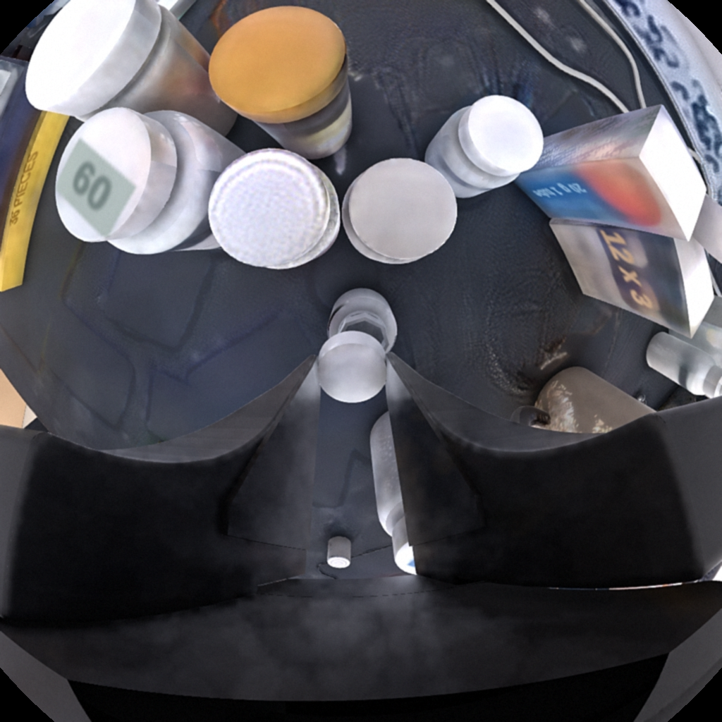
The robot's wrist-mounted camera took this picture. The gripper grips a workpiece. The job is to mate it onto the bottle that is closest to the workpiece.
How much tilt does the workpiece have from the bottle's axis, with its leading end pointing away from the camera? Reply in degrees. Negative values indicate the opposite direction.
-8
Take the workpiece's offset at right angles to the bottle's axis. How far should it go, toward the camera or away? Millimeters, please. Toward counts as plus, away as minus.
+5 mm
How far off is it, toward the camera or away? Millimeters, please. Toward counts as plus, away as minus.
-5 mm
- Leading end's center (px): (352,360)
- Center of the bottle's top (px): (363,342)
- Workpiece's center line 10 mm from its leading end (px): (352,373)
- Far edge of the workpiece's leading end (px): (353,387)
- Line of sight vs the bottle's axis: 20°
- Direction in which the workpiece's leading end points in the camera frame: [-0.03, -0.51, 0.86]
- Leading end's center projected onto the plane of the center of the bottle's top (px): (352,353)
